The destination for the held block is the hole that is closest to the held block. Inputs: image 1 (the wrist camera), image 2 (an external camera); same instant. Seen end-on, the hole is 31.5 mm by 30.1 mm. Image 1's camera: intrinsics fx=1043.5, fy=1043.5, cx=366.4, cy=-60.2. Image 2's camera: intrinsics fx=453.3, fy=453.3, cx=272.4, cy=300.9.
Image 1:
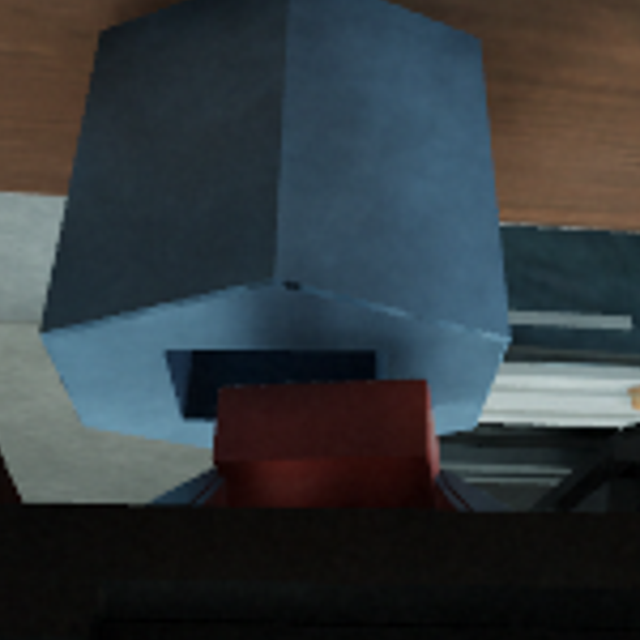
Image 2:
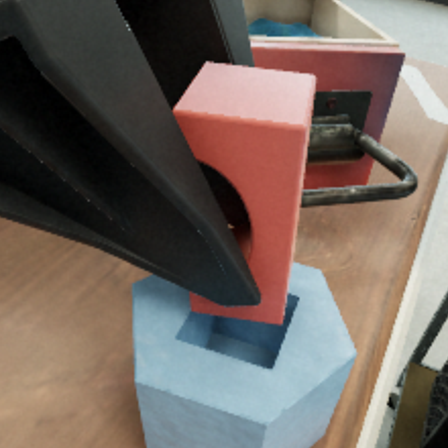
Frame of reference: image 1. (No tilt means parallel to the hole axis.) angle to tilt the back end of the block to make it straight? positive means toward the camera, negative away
-3°
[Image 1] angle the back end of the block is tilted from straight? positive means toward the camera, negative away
+3°
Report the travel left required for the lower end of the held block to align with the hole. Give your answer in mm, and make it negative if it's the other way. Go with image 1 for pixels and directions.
8
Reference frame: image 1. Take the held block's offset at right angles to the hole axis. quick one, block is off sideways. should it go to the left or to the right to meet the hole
to the left
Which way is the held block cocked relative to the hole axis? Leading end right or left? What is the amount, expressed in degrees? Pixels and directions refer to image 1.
Right, 1°
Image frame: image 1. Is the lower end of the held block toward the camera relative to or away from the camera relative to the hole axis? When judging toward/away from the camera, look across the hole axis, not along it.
Toward
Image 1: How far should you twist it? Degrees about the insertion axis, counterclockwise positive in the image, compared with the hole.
-9
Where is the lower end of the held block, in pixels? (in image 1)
(334, 418)
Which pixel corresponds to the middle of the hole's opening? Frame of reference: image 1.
(278, 388)
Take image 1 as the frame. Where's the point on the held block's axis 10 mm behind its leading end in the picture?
(332, 492)
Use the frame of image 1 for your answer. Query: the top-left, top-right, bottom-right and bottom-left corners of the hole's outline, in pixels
(163, 349), (390, 351), (378, 421), (181, 420)
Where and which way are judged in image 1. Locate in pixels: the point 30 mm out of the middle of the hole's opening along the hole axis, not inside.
(268, 624)
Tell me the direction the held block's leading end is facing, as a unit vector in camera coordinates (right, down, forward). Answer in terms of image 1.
[0.01, -0.71, 0.71]
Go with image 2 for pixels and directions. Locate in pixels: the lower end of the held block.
(244, 286)
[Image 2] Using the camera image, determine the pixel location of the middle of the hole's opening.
(241, 316)
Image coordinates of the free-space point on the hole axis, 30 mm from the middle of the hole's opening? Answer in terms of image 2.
(248, 240)
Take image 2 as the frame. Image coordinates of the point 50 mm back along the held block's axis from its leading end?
(249, 135)
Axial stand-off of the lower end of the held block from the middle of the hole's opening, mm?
5 mm
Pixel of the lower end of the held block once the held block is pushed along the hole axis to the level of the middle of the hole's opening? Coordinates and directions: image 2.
(243, 296)
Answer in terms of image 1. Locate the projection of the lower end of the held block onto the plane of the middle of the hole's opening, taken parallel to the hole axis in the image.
(335, 383)
